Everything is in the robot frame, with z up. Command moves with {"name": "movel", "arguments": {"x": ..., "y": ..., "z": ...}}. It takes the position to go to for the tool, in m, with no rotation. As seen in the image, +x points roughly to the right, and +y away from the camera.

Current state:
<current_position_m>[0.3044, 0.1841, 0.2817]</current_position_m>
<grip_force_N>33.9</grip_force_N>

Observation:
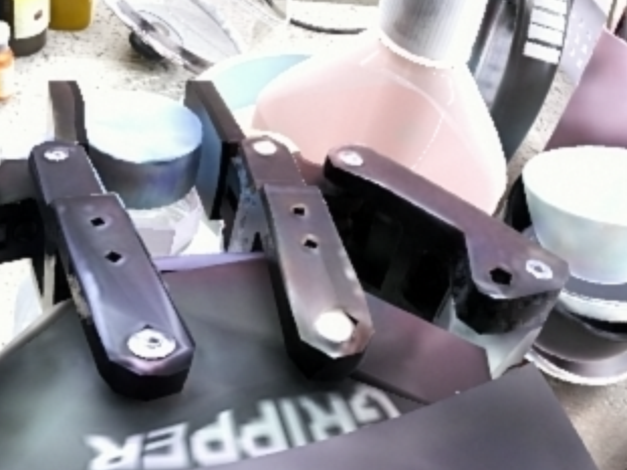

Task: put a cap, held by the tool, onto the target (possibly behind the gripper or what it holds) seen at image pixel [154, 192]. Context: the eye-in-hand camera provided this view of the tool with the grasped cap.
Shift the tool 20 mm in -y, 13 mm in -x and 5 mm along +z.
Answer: {"name": "movel", "arguments": {"x": 0.2914, "y": 0.1641, "z": 0.2867}}

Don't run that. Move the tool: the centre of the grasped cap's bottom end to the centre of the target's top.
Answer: {"name": "movel", "arguments": {"x": 0.3108, "y": 0.1835, "z": 0.2743}}
